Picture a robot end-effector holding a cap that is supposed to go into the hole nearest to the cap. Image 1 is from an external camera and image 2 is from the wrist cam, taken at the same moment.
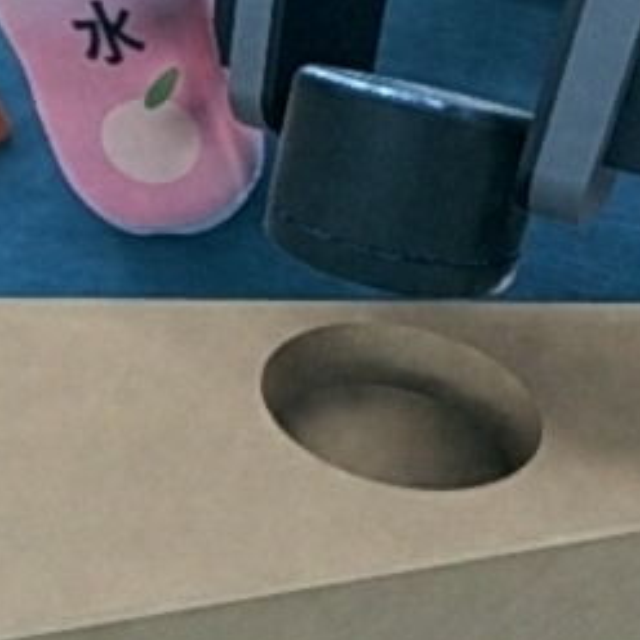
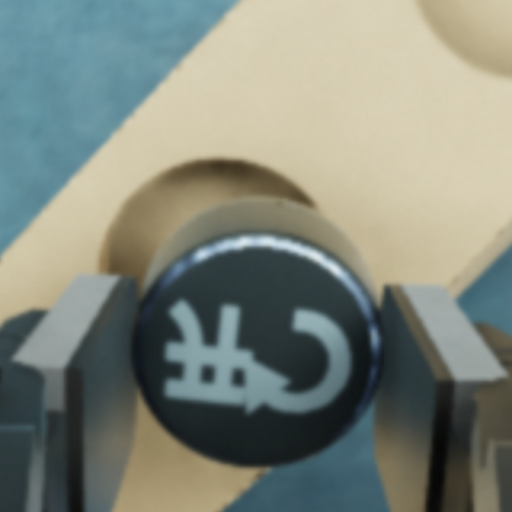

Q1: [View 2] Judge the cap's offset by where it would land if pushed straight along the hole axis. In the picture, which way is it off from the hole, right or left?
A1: right

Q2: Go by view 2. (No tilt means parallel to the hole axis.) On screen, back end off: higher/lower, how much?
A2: Lower, 3°
